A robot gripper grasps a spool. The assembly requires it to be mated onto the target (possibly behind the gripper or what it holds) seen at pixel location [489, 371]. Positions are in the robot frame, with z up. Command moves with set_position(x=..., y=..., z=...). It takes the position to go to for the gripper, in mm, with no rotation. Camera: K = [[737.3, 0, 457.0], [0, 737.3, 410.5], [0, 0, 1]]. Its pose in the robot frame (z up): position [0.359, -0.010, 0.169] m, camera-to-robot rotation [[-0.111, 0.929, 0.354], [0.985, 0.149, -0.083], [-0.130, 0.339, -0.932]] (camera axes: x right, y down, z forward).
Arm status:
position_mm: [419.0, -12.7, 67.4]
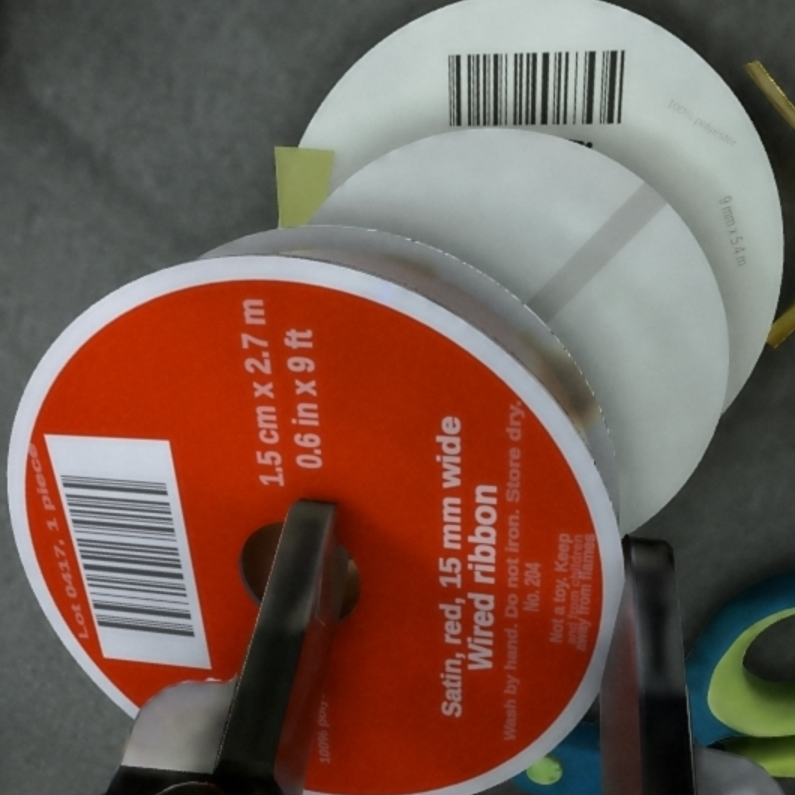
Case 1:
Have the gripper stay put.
set_position(x=419.0, y=-12.7, z=67.4)
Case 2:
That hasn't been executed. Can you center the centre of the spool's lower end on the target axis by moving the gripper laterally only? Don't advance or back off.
set_position(x=392.2, y=10.3, z=67.4)
